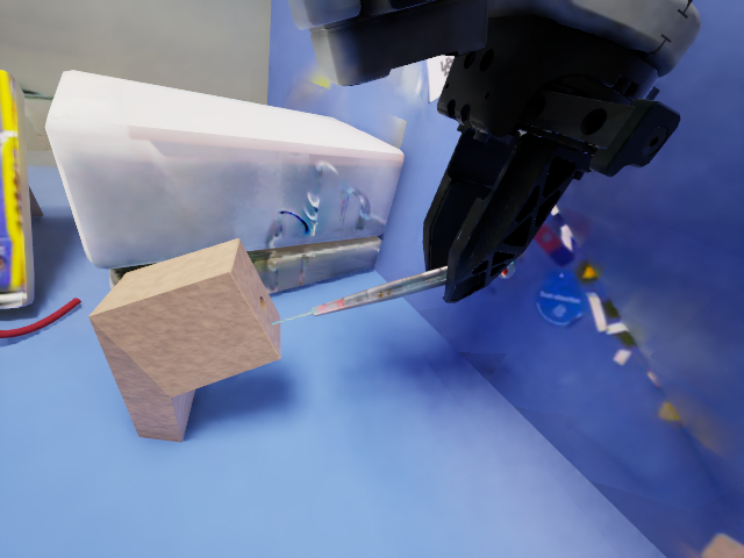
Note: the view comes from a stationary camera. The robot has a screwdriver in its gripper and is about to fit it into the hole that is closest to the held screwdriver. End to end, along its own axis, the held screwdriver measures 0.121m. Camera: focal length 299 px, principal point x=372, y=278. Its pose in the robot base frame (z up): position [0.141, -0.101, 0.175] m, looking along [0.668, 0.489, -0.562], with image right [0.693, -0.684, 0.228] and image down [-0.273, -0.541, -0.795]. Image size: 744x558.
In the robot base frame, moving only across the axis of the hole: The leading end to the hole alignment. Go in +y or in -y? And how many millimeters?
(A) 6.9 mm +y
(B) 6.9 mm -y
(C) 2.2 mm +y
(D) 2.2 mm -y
A
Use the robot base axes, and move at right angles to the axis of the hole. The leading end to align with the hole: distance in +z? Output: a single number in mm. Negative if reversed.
7.5
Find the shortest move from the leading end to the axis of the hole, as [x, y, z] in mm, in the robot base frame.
[-0.2, 6.9, 7.5]
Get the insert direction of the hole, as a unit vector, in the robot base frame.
[-0.80, 0.43, -0.41]
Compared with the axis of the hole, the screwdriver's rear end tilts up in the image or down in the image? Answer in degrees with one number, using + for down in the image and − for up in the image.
3
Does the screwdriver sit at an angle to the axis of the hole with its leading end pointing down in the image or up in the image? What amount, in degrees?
Up, 3°
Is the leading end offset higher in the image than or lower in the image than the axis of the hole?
Lower
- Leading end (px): x=272, y=323
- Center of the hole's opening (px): x=262, y=303
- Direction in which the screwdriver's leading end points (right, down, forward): [-0.95, 0.26, -0.17]
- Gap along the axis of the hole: 0.8 mm
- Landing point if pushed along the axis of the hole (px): x=270, y=324
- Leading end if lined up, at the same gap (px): x=264, y=302
